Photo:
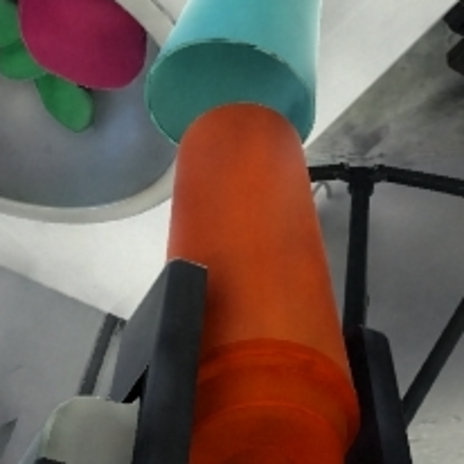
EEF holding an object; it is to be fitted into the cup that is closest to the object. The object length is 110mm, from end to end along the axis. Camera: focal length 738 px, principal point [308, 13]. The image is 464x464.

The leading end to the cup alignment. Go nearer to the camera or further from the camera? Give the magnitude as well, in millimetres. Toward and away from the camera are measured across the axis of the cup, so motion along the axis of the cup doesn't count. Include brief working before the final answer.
Leading end at [240, 156], cup at [229, 107]
Gap along the axis ≈ 9.5 mm
Pushed straight in, it lands at [246, 131]
Its miss has a component of 18.9 px further from the camera
Scale that way ≈ 2.58 px/mm
Offset = 18.9 / 2.58 = 7.3 mm
=> Nearer, 7.3 mm
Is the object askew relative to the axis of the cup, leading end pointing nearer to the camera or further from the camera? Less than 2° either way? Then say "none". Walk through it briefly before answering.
If it were straight, the object would be seen about 48° from end-on
It's seen about 31° from end-on
Its back end leans 48 - 31 = 17° nearer to the camera, so its leading end points further from the camera
=> Further
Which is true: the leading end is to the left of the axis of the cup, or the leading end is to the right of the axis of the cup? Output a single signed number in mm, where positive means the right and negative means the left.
6.3
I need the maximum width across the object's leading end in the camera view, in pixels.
126 px
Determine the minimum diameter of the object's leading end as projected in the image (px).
108 px
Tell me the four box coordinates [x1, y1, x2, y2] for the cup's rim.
[148, 42, 310, 164]
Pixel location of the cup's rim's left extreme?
[148, 87]
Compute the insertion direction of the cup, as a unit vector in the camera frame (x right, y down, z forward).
[0.11, -0.59, 0.80]
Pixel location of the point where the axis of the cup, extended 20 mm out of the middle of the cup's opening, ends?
[213, 162]
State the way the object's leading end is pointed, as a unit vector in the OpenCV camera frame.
[-0.11, -0.35, 0.93]
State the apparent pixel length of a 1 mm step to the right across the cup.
3.7
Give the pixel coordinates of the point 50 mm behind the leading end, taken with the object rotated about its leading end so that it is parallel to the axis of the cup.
[198, 330]
